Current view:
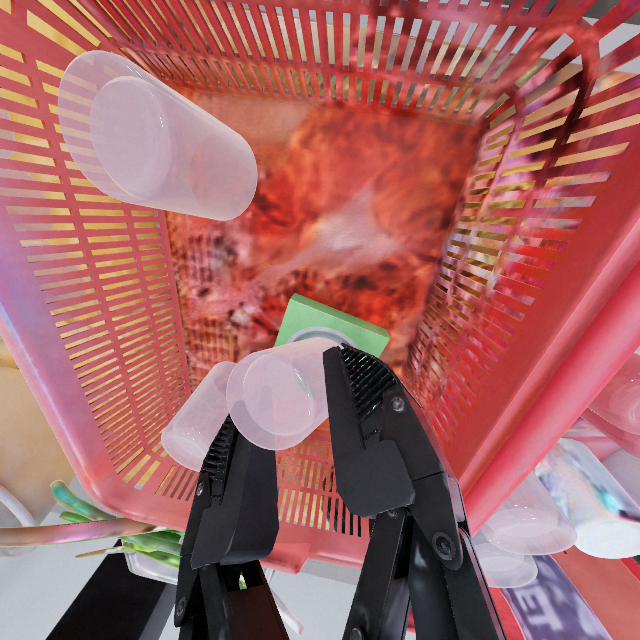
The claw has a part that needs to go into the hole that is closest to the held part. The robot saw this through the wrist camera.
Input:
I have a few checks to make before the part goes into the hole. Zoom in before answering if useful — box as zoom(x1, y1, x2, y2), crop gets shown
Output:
zoom(220, 260, 510, 550)
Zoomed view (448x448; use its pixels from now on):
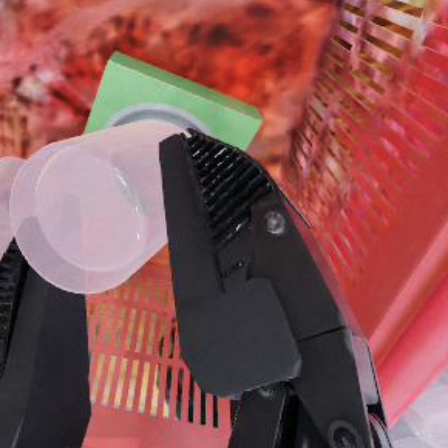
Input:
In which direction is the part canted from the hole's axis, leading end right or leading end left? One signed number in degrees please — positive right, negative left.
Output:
17
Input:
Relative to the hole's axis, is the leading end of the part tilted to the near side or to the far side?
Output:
Far side
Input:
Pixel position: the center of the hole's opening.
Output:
[159, 154]
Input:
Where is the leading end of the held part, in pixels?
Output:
[157, 170]
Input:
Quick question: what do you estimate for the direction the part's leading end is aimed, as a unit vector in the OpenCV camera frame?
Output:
[0.34, 0.06, 0.94]
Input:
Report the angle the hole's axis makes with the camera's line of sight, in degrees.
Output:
34°
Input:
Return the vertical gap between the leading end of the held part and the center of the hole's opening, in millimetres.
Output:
17 mm
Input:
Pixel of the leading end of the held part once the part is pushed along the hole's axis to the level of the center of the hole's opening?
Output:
[160, 154]
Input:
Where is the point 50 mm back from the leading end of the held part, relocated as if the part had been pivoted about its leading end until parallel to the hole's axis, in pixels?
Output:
[146, 237]
